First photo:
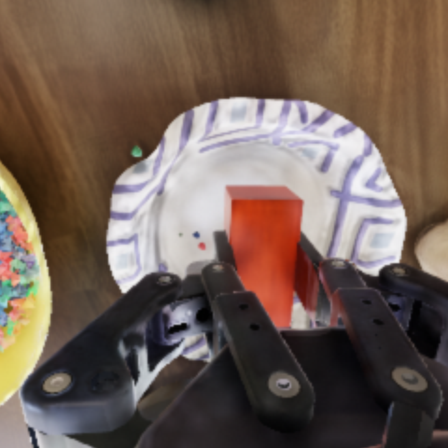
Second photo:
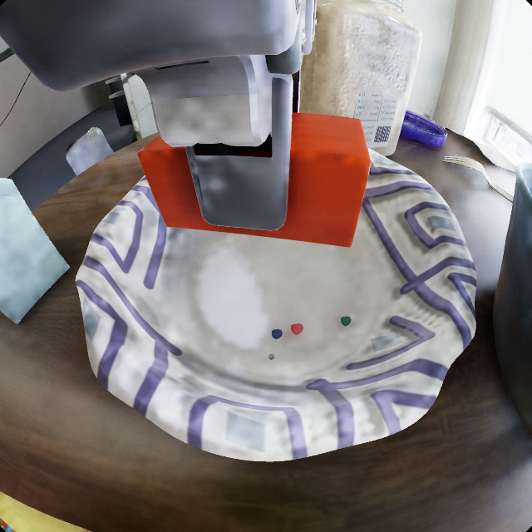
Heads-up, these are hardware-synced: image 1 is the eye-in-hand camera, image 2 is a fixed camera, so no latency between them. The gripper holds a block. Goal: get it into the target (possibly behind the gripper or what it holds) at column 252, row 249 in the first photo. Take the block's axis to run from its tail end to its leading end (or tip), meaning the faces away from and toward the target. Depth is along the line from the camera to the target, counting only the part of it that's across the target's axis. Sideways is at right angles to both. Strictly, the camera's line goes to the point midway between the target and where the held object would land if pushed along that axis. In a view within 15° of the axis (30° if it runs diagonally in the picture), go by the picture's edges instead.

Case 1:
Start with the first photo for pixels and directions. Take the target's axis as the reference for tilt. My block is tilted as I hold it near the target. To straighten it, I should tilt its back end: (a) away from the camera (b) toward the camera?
a
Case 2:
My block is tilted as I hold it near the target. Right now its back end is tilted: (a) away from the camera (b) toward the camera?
b
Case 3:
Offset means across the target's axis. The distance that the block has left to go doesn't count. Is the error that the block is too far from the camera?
No
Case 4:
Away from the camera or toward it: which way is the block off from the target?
toward
